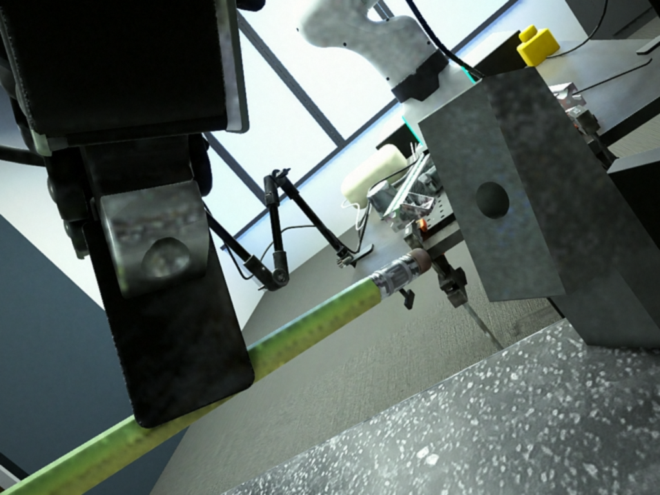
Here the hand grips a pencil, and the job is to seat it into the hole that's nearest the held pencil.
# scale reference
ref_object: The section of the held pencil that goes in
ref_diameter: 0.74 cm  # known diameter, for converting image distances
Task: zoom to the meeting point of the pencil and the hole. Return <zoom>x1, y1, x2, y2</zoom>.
<zoom>310, 100, 590, 380</zoom>
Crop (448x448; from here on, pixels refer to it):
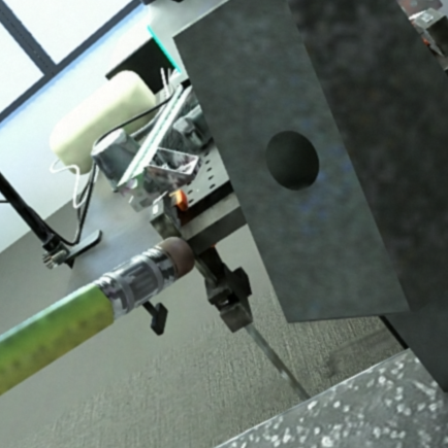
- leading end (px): (181, 253)
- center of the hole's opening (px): (291, 160)
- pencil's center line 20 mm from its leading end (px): (95, 306)
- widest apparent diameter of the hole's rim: 62 px
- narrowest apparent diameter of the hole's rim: 51 px
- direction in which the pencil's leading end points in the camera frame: [0.78, -0.40, 0.48]
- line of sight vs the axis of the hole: 40°
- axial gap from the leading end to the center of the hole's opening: 34.5 mm
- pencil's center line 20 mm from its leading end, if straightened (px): (91, 297)
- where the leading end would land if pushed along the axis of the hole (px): (305, 192)
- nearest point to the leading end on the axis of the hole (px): (165, 217)
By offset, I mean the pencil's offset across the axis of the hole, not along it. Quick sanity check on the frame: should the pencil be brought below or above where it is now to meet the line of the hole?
Above
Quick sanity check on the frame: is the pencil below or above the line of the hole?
Below
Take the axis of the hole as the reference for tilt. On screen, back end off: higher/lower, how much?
Lower, 4°
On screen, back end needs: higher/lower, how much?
Higher, 4°
